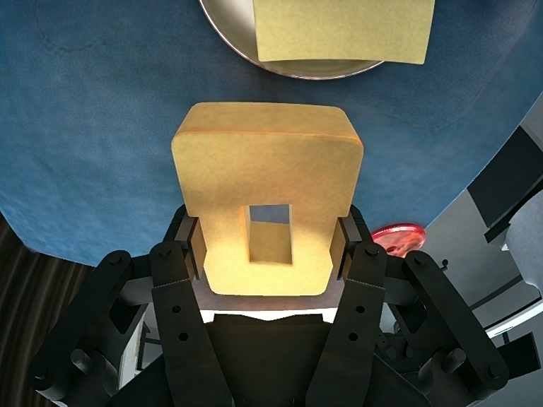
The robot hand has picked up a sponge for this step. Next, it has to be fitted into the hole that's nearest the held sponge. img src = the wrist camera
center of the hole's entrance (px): (268, 271)
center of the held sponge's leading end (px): (267, 275)
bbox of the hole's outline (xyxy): [212, 248, 325, 295]
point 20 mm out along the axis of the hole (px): (267, 256)
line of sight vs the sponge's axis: 33°
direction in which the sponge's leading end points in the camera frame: [-0.04, 0.74, 0.67]
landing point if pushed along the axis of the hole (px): (267, 278)
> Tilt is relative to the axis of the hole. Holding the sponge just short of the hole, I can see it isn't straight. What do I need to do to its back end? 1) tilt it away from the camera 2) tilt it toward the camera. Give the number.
2
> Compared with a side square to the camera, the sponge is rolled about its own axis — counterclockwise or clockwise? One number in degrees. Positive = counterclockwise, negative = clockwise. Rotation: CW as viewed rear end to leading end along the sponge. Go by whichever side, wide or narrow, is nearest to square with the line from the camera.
+2
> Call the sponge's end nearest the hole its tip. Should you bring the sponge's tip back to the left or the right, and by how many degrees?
The right, 5°
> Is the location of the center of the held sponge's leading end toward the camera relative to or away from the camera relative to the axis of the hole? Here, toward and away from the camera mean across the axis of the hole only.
toward
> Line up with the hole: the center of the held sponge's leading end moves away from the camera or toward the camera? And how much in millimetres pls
4.7 mm away
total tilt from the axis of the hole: 9°
